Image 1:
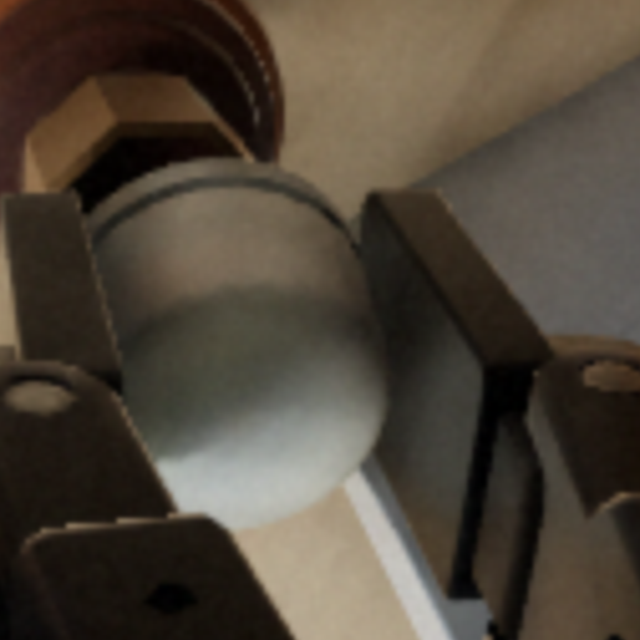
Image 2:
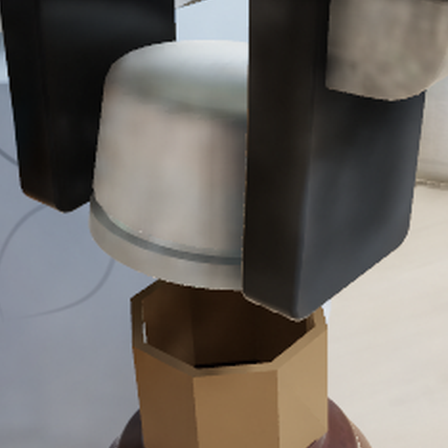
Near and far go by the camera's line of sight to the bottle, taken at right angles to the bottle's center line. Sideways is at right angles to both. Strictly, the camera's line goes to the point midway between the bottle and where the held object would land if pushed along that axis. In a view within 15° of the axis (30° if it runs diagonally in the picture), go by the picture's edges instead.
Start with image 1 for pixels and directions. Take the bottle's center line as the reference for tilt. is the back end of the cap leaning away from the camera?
yes
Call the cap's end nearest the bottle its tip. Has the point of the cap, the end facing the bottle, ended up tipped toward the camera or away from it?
Toward the camera
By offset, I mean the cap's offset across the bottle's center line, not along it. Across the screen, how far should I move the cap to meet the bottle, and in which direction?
1.6 mm to the left
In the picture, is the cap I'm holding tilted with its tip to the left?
No
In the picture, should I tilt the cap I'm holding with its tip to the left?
Yes
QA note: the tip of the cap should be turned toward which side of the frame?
Left
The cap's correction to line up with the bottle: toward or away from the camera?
Toward
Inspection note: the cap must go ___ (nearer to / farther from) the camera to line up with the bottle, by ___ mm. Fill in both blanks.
Nearer to, 3.9 mm
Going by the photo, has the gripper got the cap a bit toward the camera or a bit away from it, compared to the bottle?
A bit away from the camera, 3.9 mm.
